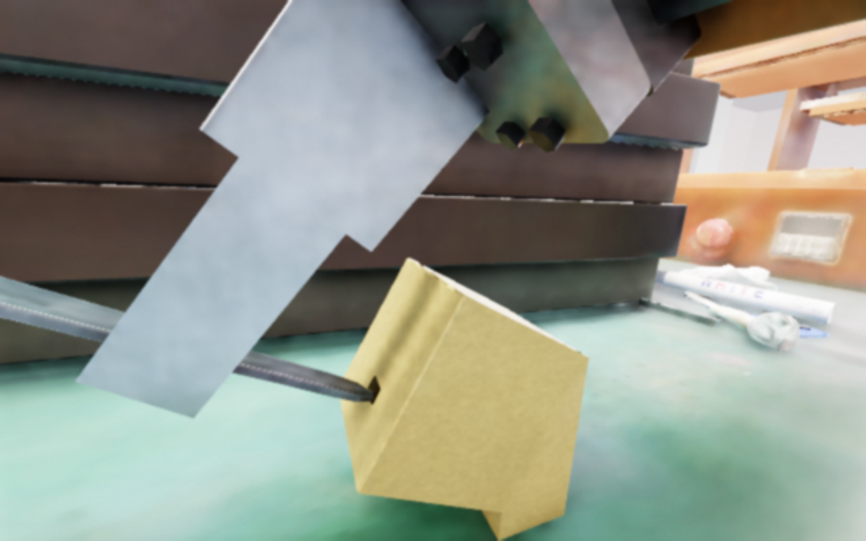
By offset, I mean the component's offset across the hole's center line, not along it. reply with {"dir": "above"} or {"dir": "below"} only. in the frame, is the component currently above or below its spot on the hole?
{"dir": "below"}
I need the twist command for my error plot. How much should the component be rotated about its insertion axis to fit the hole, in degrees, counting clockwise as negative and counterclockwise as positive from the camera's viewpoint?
14°
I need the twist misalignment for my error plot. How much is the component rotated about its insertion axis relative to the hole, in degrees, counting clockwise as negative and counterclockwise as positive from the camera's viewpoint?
-14°
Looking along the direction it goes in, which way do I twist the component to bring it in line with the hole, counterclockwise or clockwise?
Twist it 14° counterclockwise.
